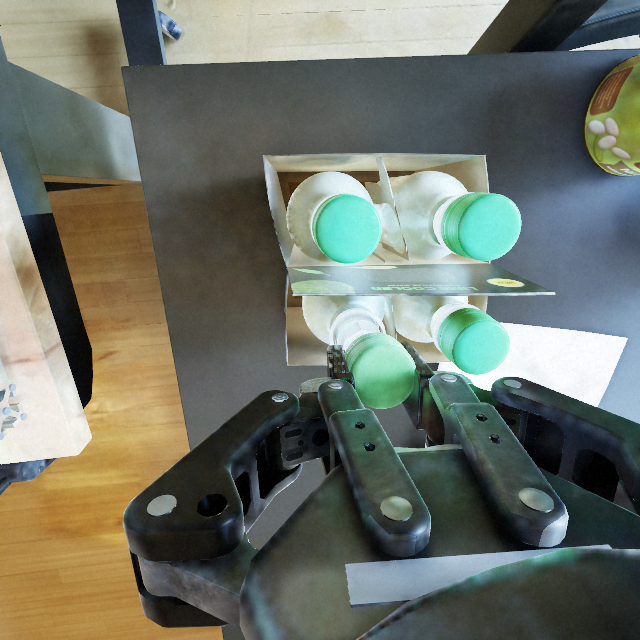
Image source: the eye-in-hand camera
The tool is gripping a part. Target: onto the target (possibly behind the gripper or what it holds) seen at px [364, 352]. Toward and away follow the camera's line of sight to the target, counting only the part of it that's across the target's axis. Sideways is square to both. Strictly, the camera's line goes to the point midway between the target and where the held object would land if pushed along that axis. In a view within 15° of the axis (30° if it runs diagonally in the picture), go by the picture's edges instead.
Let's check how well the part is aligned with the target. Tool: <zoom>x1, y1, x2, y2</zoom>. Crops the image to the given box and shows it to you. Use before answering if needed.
<zoom>340, 310, 440, 410</zoom>
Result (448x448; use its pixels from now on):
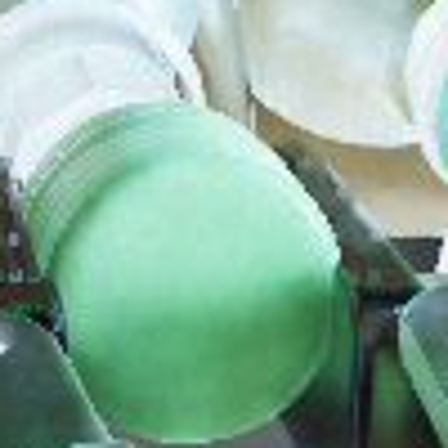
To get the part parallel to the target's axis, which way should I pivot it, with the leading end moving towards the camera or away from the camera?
Towards
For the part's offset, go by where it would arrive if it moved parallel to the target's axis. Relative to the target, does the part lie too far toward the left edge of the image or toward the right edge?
It lies too far toward the right edge.
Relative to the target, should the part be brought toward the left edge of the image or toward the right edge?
It should be brought toward the left edge.
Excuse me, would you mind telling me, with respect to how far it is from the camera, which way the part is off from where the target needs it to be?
Too far from the camera
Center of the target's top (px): (111, 190)
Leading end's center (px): (153, 239)
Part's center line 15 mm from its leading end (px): (189, 293)
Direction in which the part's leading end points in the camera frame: [-0.06, -0.19, 0.98]
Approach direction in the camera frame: [-0.07, -0.31, 0.95]
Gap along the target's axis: 6.2 mm
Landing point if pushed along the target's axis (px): (140, 211)
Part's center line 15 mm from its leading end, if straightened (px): (189, 314)
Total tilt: 7.0°
